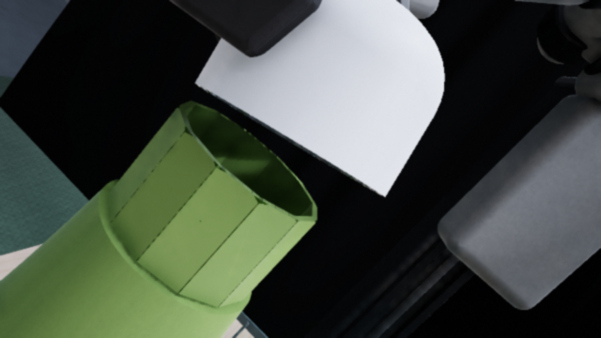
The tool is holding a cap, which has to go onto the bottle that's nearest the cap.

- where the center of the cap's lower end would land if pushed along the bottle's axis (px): (262, 174)
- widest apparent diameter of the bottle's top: 178 px
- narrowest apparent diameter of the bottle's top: 46 px

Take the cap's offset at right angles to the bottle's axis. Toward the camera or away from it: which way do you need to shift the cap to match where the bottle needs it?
Away
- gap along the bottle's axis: 9 mm
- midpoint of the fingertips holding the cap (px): (349, 92)
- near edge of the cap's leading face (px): (288, 140)
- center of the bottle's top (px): (252, 159)
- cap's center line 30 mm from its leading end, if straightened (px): (394, 24)
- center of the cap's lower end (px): (290, 142)

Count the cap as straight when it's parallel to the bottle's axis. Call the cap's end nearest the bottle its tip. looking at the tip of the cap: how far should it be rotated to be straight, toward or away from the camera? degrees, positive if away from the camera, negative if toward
+11°
